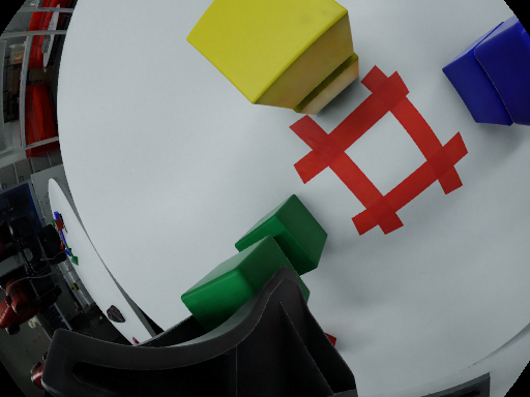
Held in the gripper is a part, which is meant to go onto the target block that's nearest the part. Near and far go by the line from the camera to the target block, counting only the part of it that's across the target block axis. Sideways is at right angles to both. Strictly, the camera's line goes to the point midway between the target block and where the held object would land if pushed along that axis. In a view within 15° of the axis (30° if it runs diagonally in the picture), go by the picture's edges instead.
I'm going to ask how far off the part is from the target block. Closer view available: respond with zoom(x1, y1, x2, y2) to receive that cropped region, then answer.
zoom(190, 150, 360, 320)
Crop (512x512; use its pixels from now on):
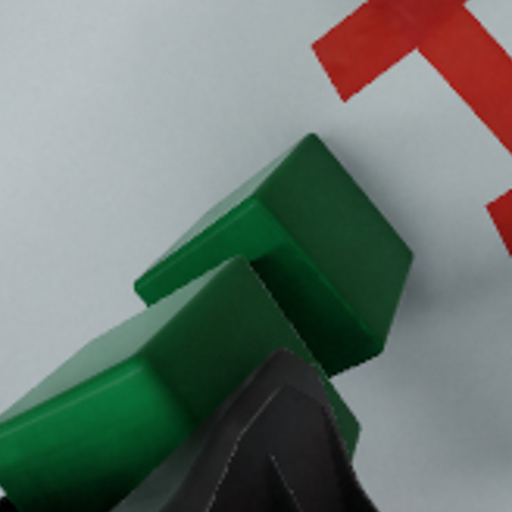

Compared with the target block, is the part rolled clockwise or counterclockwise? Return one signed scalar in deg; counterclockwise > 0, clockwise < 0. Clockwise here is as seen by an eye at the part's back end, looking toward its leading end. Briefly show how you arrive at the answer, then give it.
Across its leading end, its midline runs from (160, 300) to (278, 462)
Matched to the target block, that would run from (155, 303) to (283, 459)
So it's rolled about 4° clockwise
=> -4

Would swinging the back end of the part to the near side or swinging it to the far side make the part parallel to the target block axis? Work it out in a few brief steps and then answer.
If it were straight, the part would be seen about 48° from end-on
It's seen about 37° from end-on
Its back end leans 48 - 37 = 11° to the near side, so its leading end points to the far side
=> far side

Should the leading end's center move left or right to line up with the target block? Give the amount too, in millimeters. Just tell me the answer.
left, 3.2 mm

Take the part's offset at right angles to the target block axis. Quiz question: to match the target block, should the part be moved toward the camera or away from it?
Toward it

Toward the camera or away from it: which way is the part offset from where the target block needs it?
Away

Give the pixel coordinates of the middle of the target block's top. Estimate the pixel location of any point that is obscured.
(247, 322)

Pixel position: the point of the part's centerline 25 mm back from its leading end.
(177, 443)

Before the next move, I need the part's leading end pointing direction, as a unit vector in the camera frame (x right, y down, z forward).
[0.34, -0.17, 0.93]

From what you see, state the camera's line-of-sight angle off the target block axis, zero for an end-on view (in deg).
42°

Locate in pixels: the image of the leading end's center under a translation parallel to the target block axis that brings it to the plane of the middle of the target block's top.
(249, 342)

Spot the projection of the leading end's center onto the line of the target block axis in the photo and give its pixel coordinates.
(218, 364)
